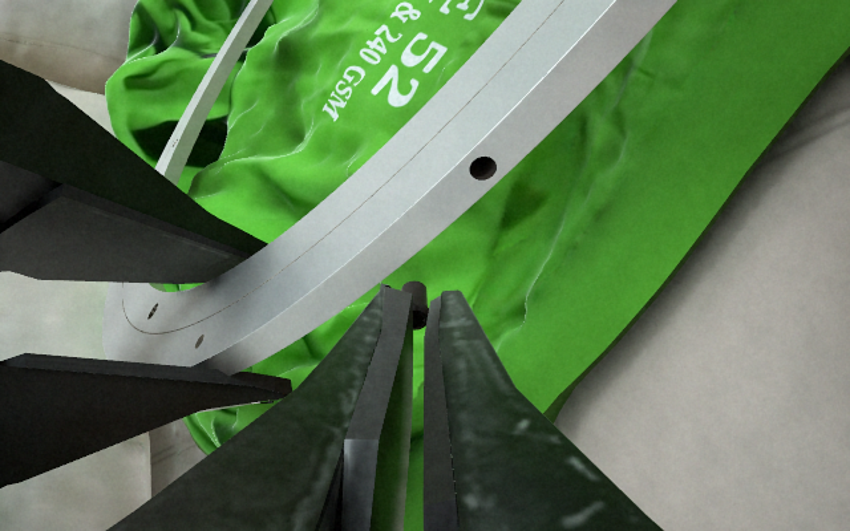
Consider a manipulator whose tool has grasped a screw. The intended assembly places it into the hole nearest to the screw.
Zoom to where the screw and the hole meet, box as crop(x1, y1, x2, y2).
crop(270, 80, 530, 340)
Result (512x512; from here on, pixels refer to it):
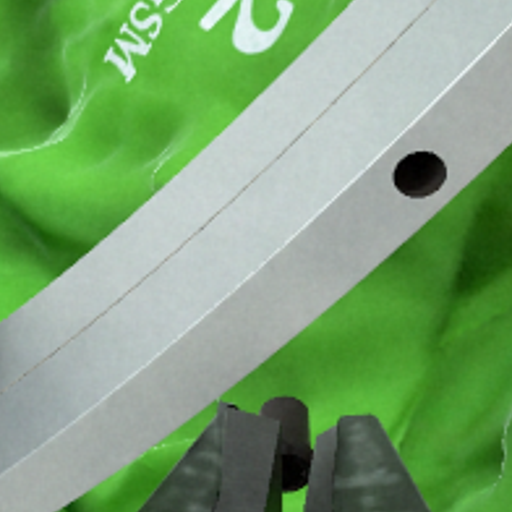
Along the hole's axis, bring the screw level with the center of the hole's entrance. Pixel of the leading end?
x=274, y=329
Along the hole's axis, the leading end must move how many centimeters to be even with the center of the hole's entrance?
1.17 cm
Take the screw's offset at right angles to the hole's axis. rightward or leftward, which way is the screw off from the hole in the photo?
leftward
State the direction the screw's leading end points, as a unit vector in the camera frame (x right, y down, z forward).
[-0.03, -0.62, 0.78]
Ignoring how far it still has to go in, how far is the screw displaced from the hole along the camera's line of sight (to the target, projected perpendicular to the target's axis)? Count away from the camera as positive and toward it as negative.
+12.8 mm
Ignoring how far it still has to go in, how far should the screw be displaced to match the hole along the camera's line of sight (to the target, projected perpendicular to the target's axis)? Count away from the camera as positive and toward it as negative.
-12.8 mm
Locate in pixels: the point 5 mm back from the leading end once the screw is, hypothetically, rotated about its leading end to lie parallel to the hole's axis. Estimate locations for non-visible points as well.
x=288, y=456
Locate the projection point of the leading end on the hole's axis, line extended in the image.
x=442, y=254
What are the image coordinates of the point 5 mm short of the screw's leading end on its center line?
x=285, y=456
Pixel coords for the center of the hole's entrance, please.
x=419, y=174
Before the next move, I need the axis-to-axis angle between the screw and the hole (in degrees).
3.3°
